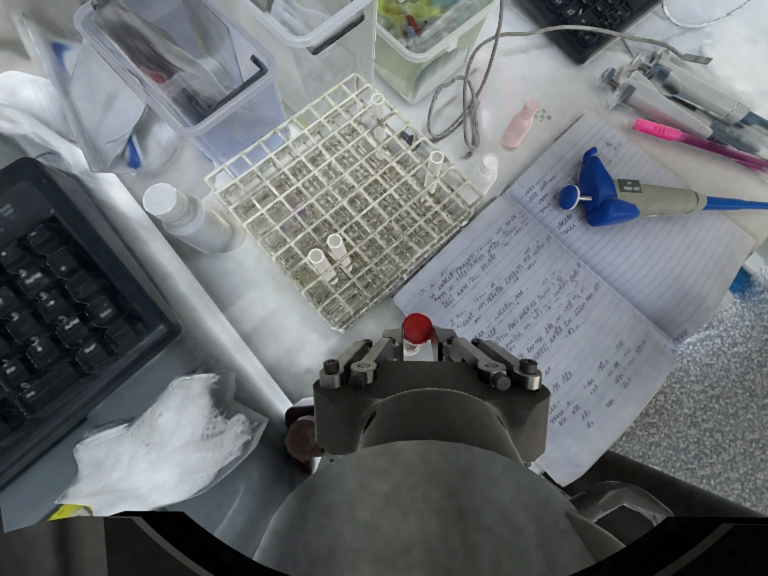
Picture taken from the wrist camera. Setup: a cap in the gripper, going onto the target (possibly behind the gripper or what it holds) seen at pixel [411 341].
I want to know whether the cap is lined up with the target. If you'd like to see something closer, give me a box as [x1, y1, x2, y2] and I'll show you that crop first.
[380, 290, 480, 390]
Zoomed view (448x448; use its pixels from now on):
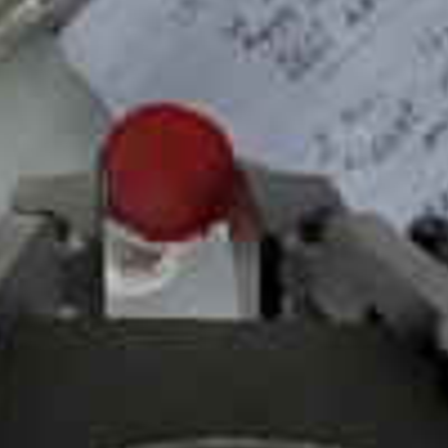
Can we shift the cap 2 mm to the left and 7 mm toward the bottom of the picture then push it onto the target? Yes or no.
No. Tilt the cap's back end 6° to the right and 4° toward the bottom of the picture, pivoting on its leading end. Then make that move, and slide it straight on.
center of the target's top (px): (141, 229)
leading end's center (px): (164, 181)
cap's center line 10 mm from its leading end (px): (165, 173)
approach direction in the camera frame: [-0.02, 0.20, 0.98]
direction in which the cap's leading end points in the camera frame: [0.08, 0.26, 0.96]
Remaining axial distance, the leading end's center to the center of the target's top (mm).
Hard to tell from nearly end-on: about 15 to 41 mm. A side view would help.
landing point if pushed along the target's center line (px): (150, 188)
